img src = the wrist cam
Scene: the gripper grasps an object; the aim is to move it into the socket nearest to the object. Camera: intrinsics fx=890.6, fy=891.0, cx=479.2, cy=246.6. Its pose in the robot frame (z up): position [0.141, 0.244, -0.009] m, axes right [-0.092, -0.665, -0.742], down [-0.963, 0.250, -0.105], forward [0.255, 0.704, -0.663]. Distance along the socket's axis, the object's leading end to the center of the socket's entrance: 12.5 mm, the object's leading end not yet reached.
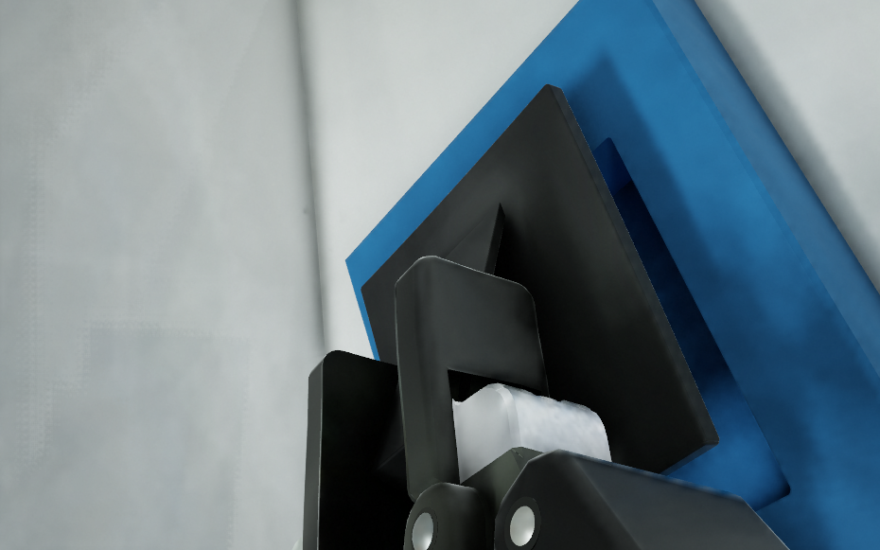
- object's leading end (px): [511, 348]
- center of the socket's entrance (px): [559, 390]
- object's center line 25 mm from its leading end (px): [395, 339]
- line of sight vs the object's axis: 49°
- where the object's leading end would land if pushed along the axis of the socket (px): [559, 350]
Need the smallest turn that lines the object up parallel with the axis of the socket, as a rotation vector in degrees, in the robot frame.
[2, -2, 0]
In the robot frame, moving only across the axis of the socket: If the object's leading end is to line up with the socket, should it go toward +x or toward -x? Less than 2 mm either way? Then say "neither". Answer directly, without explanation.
-x
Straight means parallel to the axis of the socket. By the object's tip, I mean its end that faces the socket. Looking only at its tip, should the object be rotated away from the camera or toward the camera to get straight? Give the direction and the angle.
Away from the camera, 3°
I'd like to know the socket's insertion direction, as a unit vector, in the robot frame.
[0.00, 0.00, -1.00]
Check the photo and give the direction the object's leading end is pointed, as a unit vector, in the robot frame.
[-0.04, -0.04, -1.00]
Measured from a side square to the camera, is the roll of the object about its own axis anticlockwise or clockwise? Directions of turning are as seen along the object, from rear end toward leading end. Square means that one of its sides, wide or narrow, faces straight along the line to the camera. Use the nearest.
anticlockwise
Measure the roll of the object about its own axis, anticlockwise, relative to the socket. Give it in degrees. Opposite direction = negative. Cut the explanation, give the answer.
0
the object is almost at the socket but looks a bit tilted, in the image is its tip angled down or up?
its tip is angled down.
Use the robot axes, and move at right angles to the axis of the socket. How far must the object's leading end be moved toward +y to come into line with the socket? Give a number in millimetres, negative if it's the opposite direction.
1.1
